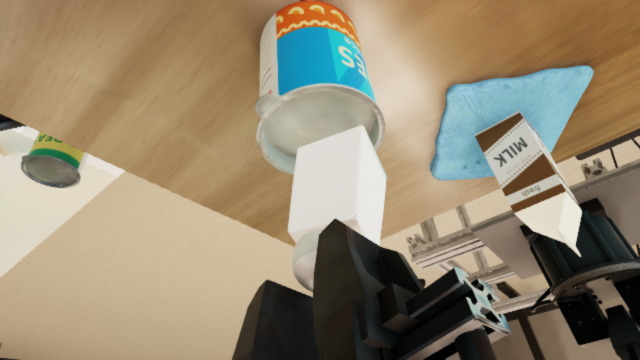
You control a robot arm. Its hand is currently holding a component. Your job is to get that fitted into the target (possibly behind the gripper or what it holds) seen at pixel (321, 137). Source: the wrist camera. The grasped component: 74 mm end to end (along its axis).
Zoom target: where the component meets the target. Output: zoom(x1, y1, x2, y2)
zoom(230, 30, 500, 300)
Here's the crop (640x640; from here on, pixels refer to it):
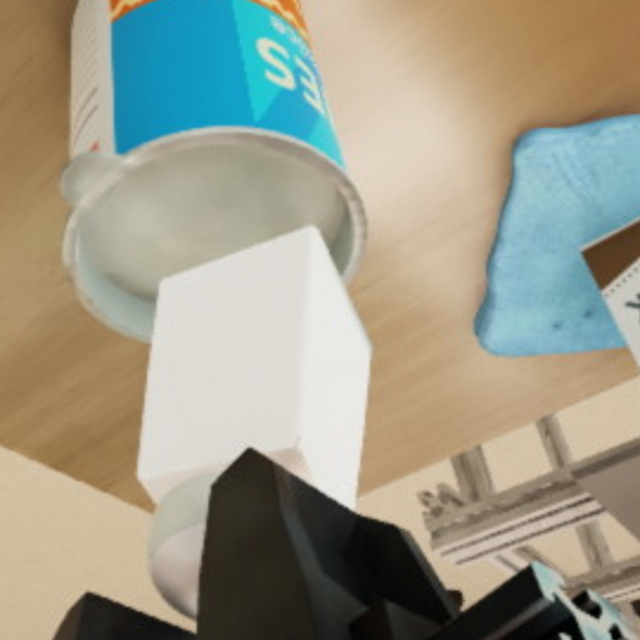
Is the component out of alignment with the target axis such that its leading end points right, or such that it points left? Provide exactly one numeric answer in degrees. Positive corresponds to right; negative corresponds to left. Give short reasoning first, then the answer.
Leading end at (263,313)
30 mm back along its center line: (254,404)
If it were straight, that would be at (282,433)
The difference has a component of 23.8 px left
At about 5.36 px/mm, that's 23.8 / 5.36 = 4.4 mm
Its rear end leans asin(4.4 / 30) = 8° that way, so its leading end points right
=> 8
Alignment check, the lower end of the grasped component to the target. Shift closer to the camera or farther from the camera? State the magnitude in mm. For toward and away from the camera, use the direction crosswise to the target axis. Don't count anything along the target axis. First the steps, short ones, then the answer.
Leading end at (263,313), target at (216,255)
Gap along the axis ≈ 15.2 mm
Pushed straight in, it lands at (254,261)
Its miss has a component of 11.4 px farther from the camera
Scale that way ≈ 3.15 px/mm
Offset = 11.4 / 3.15 = 3.6 mm
=> closer, 3.6 mm
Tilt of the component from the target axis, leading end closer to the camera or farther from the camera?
farther
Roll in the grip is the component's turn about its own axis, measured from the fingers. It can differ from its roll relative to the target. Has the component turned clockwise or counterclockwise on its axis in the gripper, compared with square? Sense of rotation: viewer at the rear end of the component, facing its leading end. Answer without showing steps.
clockwise
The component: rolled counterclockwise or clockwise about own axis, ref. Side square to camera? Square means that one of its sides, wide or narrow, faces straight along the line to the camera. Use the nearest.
counterclockwise
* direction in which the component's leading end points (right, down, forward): [0.10, -0.60, 0.80]
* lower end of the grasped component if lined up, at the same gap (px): (223,308)
